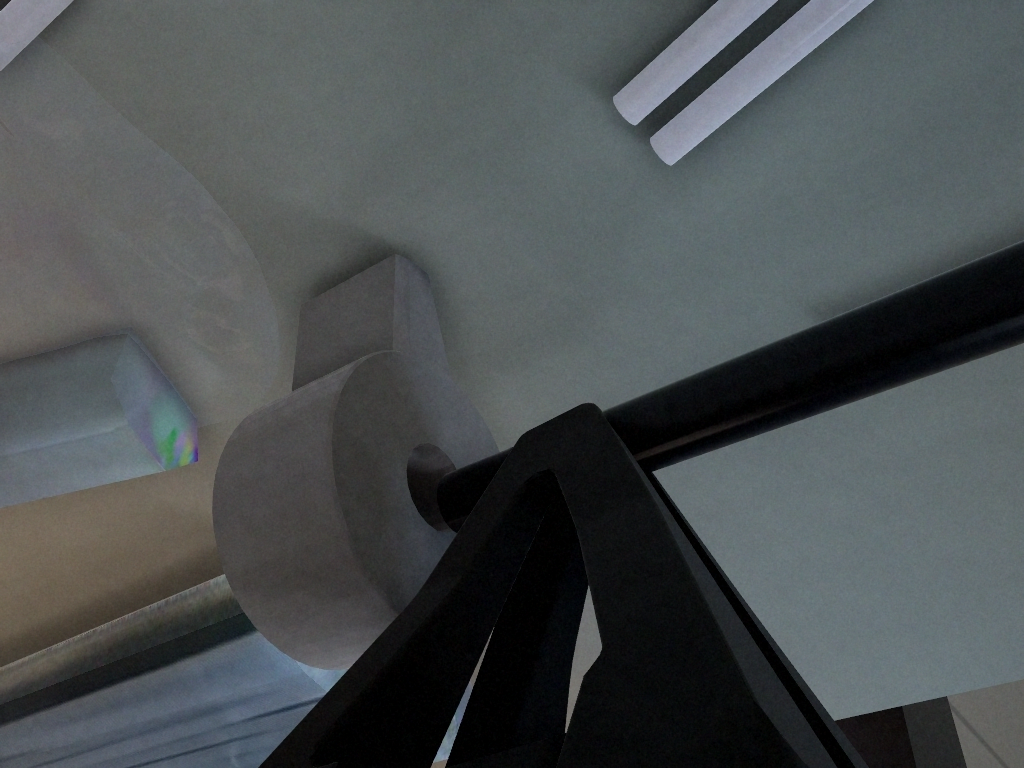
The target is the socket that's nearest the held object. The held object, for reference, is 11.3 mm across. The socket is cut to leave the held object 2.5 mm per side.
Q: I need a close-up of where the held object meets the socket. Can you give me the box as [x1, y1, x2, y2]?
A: [290, 390, 550, 650]
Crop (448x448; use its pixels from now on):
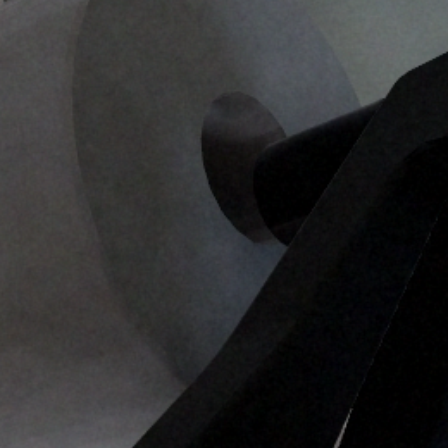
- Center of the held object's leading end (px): (291, 196)
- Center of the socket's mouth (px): (253, 167)
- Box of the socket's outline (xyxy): [201, 91, 301, 245]
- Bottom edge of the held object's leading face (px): (311, 249)
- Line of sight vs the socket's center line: 56°
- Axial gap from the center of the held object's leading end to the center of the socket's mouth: 0.3 cm
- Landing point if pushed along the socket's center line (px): (268, 204)
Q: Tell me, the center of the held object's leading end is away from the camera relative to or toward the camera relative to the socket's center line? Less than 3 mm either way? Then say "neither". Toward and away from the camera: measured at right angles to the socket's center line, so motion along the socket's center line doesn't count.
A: neither
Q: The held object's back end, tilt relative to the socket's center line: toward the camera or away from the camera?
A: Toward
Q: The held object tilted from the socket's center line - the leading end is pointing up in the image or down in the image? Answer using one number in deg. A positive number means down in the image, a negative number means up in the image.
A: 1
